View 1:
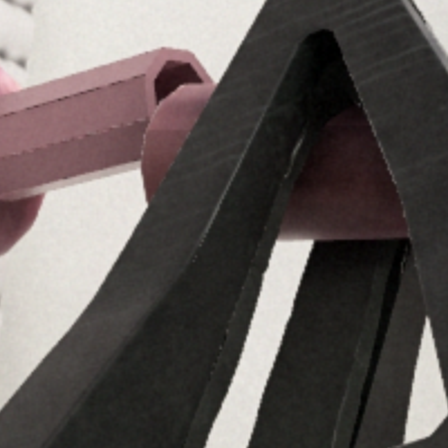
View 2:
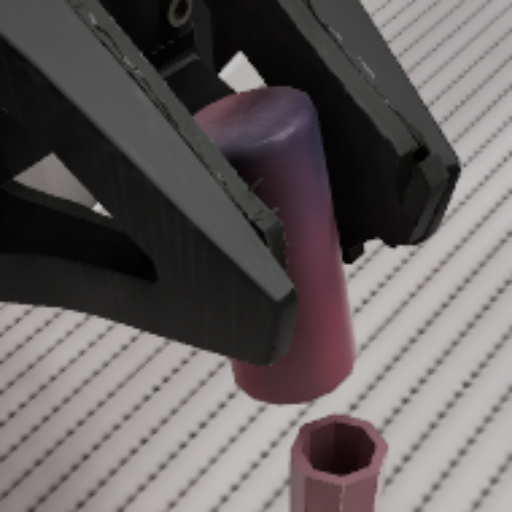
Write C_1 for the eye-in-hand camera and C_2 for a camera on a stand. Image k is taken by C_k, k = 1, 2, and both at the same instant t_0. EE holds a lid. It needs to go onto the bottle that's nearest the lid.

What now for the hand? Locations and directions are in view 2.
Tilt the lid's tail end 9° right and 2° toward the camera, pivoting on its leading end. Shift the lid 6.1 mm right and 9.0 mm toward the camera. Then push it straight on.
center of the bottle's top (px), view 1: [182, 99]
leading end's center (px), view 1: [188, 163]
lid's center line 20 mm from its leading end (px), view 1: [346, 159]
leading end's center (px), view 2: [294, 366]
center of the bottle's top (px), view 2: [338, 448]
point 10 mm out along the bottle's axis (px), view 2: [343, 393]
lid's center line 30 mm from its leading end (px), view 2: [248, 151]
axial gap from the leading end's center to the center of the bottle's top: 5.9 mm
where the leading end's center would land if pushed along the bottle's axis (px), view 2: [294, 398]
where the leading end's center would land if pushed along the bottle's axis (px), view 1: [146, 173]
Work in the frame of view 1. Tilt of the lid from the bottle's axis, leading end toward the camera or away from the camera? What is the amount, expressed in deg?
away, 2°
